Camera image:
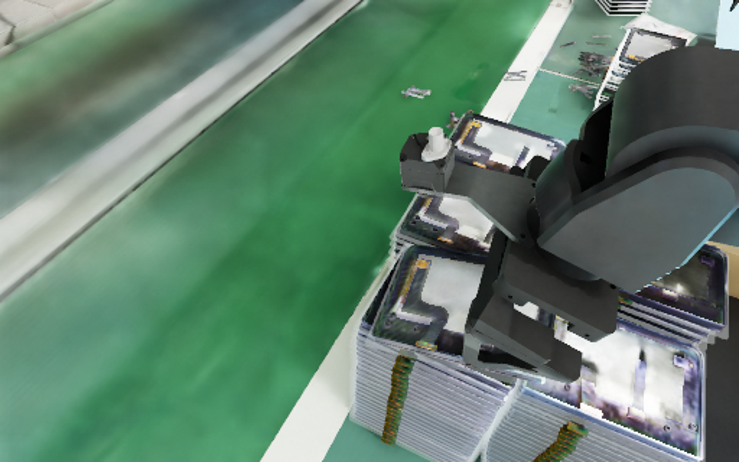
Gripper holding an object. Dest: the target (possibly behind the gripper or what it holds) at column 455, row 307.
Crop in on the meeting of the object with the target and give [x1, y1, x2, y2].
[250, 102, 610, 462]
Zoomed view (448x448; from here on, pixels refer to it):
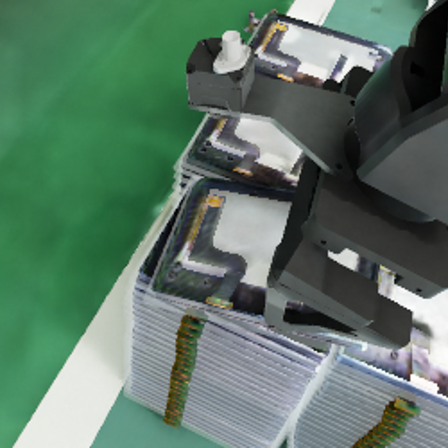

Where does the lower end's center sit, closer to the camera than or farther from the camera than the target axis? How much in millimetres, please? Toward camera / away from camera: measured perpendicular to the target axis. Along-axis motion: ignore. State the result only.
closer, 10 mm

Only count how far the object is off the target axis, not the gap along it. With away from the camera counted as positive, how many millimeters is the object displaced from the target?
-10 mm

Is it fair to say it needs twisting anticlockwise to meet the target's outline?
No

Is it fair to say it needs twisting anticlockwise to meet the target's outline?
No

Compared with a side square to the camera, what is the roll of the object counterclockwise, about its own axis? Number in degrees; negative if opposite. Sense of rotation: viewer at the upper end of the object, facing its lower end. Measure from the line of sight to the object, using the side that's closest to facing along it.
-15

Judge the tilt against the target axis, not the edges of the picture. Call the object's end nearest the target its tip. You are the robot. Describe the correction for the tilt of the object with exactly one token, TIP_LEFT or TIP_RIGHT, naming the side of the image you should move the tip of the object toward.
TIP_LEFT

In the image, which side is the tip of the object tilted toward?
Right
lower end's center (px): (271, 256)
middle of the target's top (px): (254, 255)
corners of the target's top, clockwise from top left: (197, 173), (367, 239), (327, 359), (136, 272)
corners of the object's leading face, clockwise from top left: (194, 175), (397, 211), (374, 363), (141, 303)
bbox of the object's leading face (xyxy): [141, 175, 397, 363]
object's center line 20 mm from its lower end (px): (270, 237)
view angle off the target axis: 35 degrees
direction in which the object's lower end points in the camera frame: [0.16, 0.67, 0.72]
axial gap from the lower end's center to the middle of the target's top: 18 mm
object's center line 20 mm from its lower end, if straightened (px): (277, 237)
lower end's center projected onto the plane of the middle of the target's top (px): (267, 272)
